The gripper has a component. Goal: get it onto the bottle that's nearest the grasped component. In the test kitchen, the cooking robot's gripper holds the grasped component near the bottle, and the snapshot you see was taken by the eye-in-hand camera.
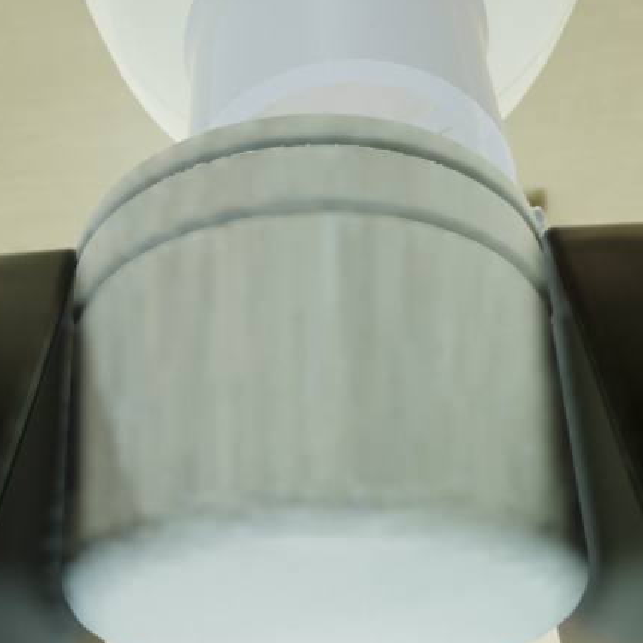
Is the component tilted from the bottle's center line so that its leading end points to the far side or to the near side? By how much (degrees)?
12° to the near side
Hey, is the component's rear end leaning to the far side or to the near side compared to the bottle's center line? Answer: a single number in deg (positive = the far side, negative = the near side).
12
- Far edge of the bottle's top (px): (353, 331)
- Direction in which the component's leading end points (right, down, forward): [-0.02, -0.85, 0.53]
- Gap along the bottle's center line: 7.5 mm
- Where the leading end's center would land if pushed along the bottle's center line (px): (306, 209)
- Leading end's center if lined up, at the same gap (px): (355, 278)
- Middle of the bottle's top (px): (351, 211)
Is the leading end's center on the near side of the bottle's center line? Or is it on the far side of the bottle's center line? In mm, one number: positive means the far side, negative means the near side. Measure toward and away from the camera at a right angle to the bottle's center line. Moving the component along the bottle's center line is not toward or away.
-0.4
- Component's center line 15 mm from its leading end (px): (312, 475)
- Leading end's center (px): (307, 275)
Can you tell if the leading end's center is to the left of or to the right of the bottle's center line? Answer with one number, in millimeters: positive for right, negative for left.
-3.3
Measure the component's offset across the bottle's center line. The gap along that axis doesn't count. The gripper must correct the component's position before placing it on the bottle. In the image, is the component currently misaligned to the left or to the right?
To the left
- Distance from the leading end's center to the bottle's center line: 3.4 mm
